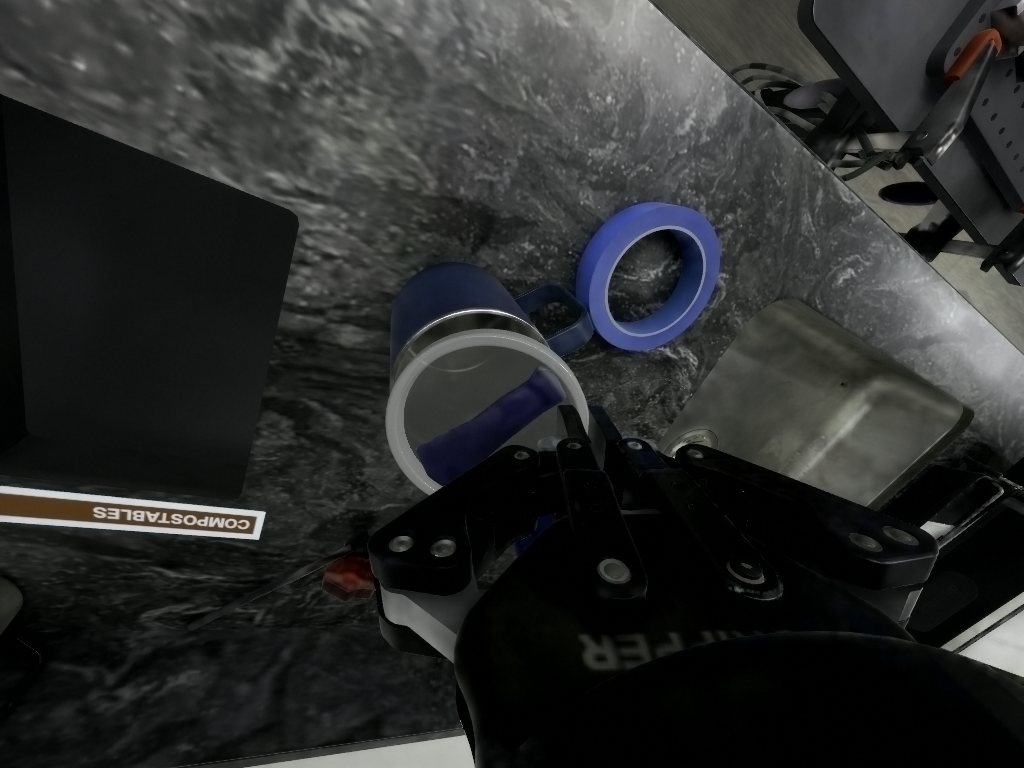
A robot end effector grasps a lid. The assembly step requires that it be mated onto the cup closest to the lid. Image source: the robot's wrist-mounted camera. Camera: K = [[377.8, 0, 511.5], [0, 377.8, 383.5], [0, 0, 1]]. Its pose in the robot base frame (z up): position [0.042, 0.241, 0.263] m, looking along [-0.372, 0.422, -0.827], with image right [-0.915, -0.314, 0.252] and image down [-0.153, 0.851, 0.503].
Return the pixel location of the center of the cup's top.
(477, 389)

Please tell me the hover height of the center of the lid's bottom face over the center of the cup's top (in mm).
28.4 mm

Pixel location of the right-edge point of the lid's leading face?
(584, 399)

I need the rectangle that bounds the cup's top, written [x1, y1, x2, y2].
[389, 309, 556, 454]

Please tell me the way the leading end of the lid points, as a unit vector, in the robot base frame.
[-0.27, 0.06, -0.96]

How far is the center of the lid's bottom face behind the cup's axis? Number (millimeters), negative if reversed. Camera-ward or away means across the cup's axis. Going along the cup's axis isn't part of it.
1.2

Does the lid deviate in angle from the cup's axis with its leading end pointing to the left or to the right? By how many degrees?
right, 11°

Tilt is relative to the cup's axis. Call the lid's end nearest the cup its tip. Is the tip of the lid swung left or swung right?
It's swung right.

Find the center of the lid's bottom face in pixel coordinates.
(488, 423)

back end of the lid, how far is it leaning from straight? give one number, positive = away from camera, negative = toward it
-12°

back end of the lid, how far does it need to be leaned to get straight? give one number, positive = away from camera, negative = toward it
+12°

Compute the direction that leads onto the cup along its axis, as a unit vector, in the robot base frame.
[0.00, 0.00, -1.00]

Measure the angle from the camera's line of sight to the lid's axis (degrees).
29°

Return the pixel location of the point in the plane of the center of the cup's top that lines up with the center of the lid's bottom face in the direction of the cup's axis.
(477, 391)

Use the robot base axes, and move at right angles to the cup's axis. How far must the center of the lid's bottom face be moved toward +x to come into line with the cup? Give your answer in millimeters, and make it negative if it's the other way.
0.5

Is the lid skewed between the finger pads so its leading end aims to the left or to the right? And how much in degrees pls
0°

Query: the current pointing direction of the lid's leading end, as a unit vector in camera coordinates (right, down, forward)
[-0.01, -0.39, 0.92]
